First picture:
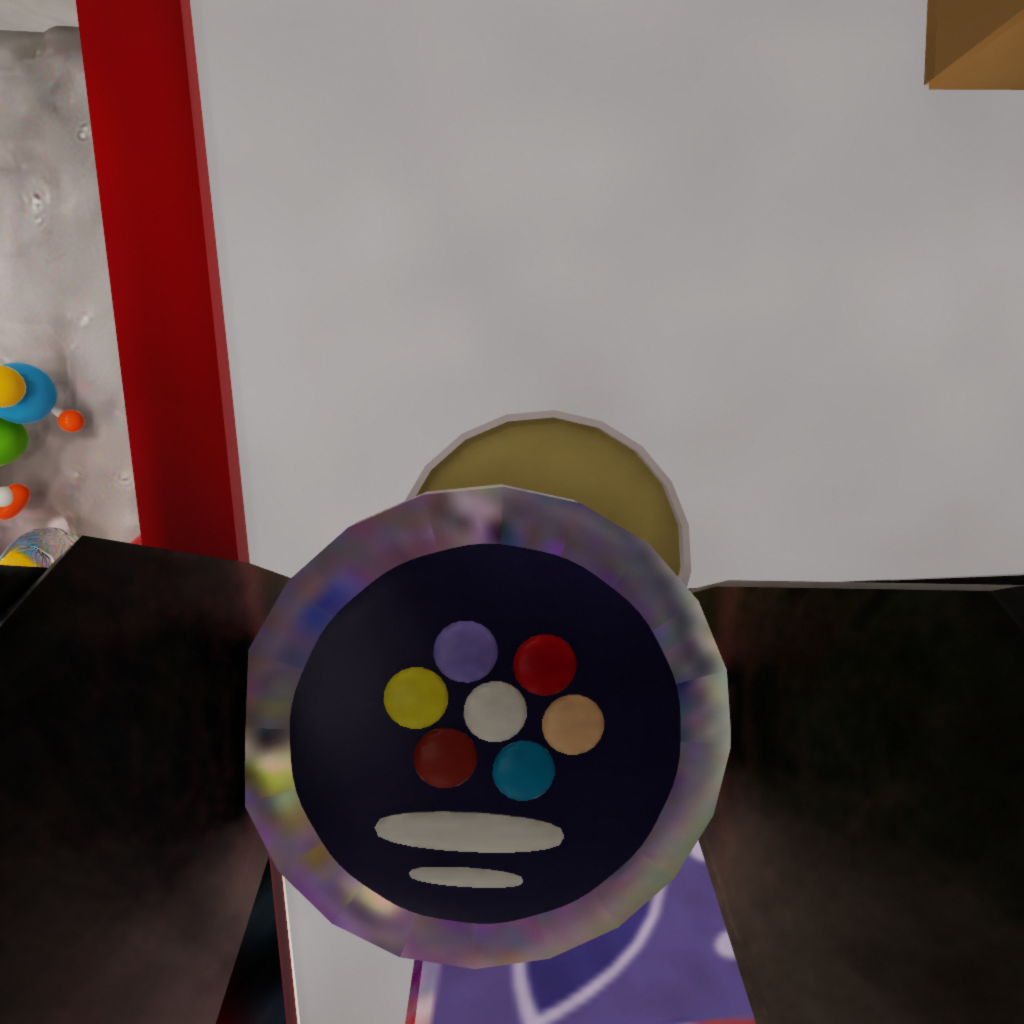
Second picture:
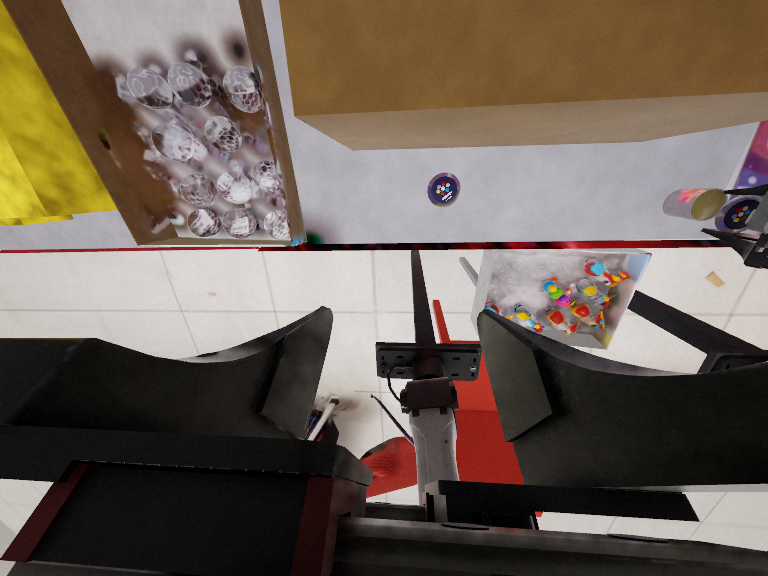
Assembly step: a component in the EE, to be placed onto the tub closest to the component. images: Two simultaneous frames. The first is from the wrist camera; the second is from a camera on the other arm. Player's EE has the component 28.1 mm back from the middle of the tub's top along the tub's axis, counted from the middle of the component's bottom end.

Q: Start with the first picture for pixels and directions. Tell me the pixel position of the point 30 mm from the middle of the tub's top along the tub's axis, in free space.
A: x=576, y=623
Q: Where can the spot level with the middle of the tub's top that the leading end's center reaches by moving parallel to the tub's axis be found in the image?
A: x=483, y=631
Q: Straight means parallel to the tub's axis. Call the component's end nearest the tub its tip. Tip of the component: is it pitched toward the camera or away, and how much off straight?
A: Away, 2°
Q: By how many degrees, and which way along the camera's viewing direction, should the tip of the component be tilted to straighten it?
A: 2° toward the camera
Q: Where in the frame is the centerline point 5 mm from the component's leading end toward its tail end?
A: x=488, y=736
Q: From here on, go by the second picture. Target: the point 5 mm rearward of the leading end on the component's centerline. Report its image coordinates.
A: x=741, y=214
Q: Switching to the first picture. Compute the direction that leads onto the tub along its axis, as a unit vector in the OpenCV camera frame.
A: [-0.06, -0.13, 0.99]
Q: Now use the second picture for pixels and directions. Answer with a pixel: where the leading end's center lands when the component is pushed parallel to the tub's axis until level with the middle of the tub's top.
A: x=713, y=211
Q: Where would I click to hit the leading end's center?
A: x=737, y=214
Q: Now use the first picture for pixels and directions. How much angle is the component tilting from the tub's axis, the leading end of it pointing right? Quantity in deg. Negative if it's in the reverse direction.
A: -1
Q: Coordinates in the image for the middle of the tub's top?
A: x=543, y=562
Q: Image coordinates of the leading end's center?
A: x=487, y=715
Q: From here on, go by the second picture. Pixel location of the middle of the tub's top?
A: x=708, y=205
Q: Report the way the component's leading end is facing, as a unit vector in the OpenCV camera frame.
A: [0.12, -0.39, 0.91]
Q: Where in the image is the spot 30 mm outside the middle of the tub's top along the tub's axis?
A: x=734, y=207
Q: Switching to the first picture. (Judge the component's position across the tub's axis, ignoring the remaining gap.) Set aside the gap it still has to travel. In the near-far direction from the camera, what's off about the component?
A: It's too far from the camera.
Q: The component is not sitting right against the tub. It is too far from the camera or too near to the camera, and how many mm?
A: Too far from the camera, by 8 mm.
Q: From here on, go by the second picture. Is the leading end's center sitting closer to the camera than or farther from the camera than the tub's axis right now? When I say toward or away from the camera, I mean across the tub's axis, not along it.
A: Farther
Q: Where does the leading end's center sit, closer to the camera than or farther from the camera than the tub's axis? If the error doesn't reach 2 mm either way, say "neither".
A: Farther
